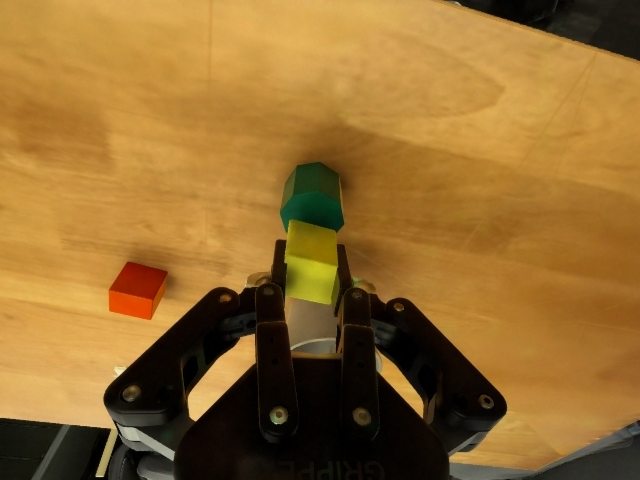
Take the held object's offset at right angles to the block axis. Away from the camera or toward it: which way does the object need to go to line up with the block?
toward

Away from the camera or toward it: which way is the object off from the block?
away

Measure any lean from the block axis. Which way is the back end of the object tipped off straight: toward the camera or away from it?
The back end is tipped toward the camera.
